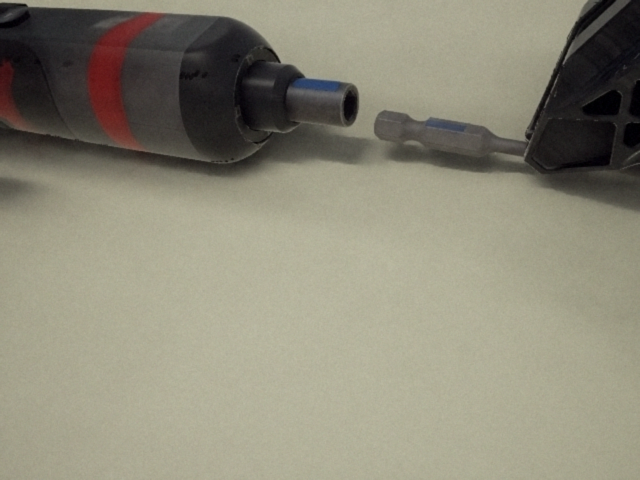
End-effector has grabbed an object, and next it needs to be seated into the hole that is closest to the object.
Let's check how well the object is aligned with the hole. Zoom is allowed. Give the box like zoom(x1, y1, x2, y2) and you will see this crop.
zoom(320, 30, 500, 210)
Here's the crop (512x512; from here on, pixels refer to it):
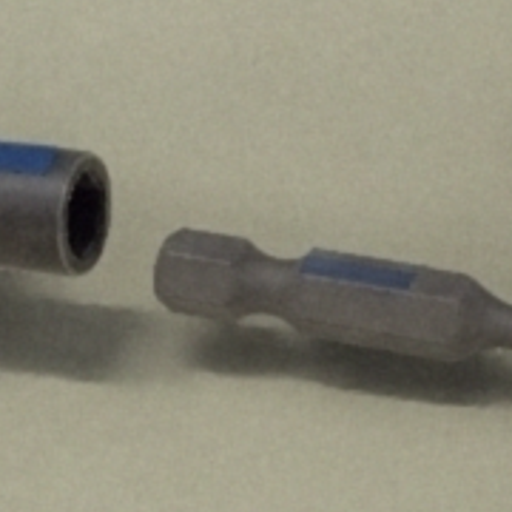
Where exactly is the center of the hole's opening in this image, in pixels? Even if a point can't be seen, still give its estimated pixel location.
(87, 215)
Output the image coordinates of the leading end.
(164, 267)
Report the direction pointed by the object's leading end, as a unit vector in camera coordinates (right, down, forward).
[-0.91, -0.22, 0.36]
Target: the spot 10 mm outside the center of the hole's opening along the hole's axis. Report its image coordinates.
(200, 227)
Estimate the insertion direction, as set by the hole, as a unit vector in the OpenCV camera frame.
[-0.89, -0.18, 0.43]
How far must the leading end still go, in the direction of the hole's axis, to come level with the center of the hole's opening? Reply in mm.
4.6 mm
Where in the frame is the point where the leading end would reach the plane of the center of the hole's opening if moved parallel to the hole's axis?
(114, 261)
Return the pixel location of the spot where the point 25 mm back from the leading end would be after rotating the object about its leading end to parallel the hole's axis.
(455, 302)
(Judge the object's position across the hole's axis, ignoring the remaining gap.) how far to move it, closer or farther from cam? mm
closer, 6.6 mm
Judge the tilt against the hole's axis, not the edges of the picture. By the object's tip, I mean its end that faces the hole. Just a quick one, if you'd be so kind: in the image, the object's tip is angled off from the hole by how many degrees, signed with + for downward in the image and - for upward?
-3°
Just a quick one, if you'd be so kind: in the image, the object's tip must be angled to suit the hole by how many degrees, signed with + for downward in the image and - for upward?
+3°
